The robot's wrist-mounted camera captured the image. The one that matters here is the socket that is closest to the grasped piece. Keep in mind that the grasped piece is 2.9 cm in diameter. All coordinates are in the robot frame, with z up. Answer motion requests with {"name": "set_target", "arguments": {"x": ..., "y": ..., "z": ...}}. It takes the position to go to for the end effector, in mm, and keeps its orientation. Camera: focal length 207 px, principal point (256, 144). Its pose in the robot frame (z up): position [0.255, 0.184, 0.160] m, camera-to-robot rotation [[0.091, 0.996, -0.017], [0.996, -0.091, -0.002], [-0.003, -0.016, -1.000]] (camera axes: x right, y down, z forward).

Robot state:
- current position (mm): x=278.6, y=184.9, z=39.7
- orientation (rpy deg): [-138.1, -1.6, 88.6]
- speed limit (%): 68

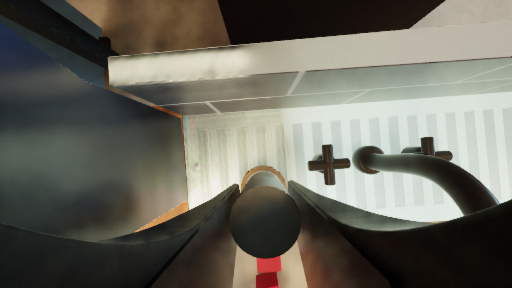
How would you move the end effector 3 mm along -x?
{"name": "set_target", "arguments": {"x": 275.6, "y": 184.9, "z": 39.7}}
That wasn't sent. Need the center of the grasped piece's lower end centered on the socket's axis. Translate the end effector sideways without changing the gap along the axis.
{"name": "set_target", "arguments": {"x": 281.1, "y": 184.7, "z": 39.7}}
